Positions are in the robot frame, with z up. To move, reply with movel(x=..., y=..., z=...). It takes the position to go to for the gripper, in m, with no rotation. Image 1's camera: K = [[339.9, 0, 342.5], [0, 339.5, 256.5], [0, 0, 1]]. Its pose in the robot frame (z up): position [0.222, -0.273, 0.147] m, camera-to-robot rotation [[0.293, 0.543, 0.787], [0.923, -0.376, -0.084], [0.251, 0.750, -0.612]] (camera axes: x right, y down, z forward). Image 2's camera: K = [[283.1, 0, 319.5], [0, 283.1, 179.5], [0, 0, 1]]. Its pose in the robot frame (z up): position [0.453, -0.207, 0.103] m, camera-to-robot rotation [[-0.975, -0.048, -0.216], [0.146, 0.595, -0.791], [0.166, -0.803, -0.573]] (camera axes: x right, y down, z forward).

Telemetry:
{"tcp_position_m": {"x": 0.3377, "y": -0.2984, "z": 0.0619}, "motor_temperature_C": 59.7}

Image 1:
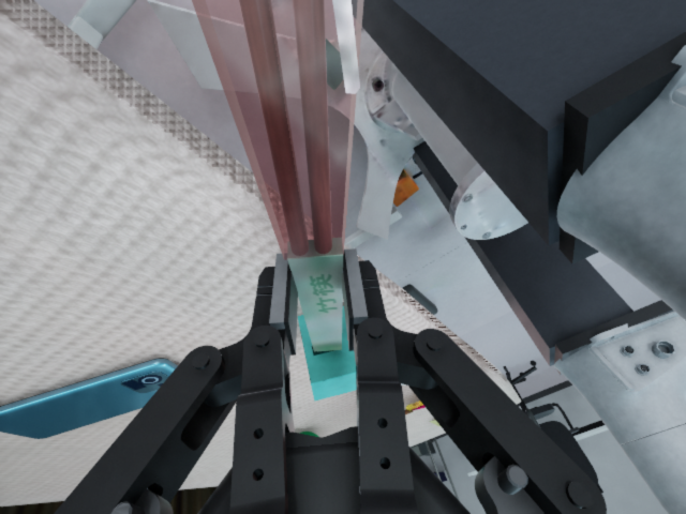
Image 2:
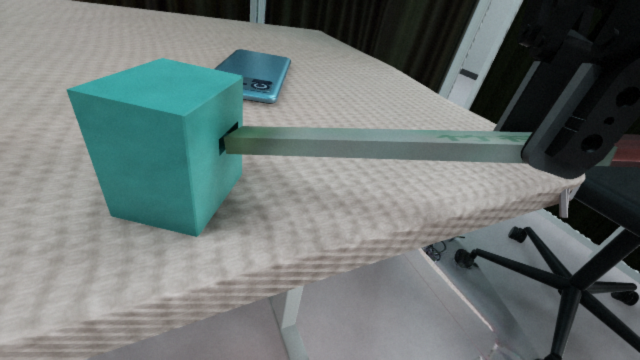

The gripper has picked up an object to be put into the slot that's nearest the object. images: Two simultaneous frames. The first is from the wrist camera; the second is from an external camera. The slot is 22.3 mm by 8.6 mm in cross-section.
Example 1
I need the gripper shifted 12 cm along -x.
movel(x=0.2177, y=-0.2984, z=0.0619)
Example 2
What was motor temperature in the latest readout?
59.7 C
